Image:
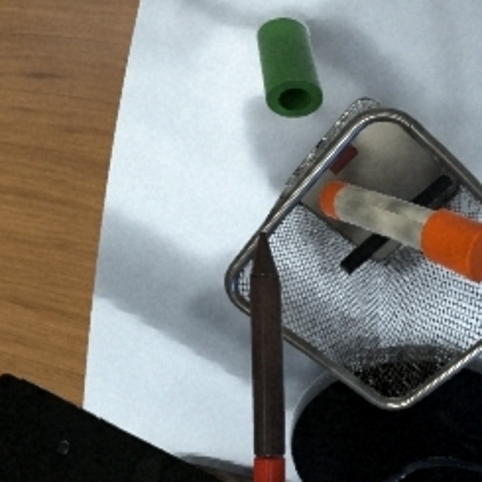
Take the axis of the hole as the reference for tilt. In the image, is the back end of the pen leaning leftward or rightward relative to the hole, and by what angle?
Leftward, 3°
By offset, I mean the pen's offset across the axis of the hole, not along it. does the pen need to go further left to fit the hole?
no
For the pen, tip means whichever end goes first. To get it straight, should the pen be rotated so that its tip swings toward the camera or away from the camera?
Away from the camera
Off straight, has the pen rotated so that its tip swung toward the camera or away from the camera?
Toward the camera
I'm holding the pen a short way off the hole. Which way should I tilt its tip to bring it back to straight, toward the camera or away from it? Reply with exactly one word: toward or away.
away
